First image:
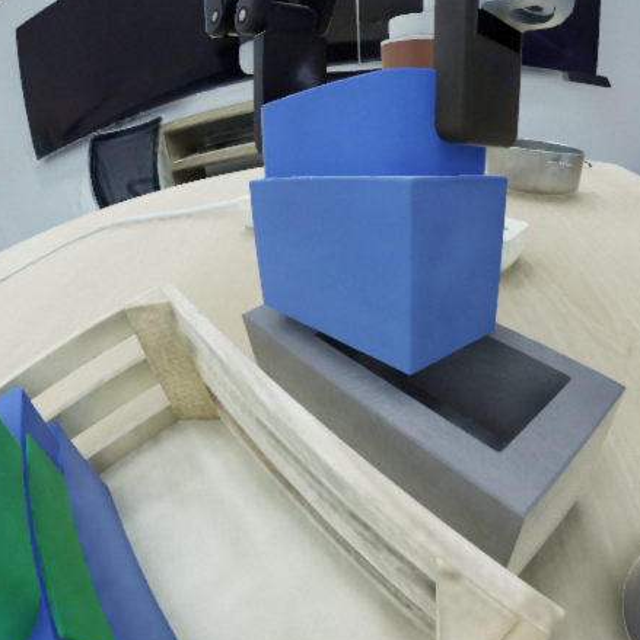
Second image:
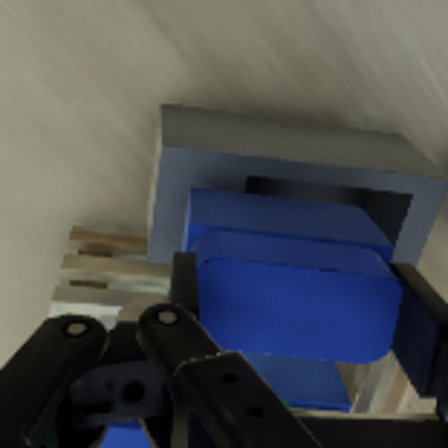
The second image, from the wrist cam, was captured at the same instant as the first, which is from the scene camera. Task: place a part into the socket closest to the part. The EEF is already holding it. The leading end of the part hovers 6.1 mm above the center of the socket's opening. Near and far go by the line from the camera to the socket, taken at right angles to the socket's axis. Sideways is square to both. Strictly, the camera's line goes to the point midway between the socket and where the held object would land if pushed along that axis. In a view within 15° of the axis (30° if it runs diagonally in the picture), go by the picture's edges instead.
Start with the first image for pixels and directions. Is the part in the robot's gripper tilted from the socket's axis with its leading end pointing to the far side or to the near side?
Near side
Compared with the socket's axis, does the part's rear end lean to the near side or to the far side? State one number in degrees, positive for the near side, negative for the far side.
-8
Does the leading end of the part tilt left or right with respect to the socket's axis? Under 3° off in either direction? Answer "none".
none
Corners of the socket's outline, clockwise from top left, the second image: (247, 175), (414, 194), (387, 266), (231, 251)
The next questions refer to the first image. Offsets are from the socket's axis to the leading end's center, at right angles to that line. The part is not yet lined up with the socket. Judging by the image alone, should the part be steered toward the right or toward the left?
Toward the right
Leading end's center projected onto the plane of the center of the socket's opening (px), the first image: (368, 331)
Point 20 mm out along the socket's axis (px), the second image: (336, 249)
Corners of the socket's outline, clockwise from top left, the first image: (313, 334), (394, 292), (572, 378), (499, 453)
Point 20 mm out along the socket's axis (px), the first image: (434, 283)
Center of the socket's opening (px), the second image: (321, 223)
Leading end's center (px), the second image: (269, 236)
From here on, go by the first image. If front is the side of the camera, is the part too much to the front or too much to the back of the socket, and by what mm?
Too much to the back, 12.0 mm.
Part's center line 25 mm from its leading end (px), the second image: (278, 264)
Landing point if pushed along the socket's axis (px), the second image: (266, 228)
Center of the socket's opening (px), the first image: (434, 353)
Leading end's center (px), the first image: (366, 313)
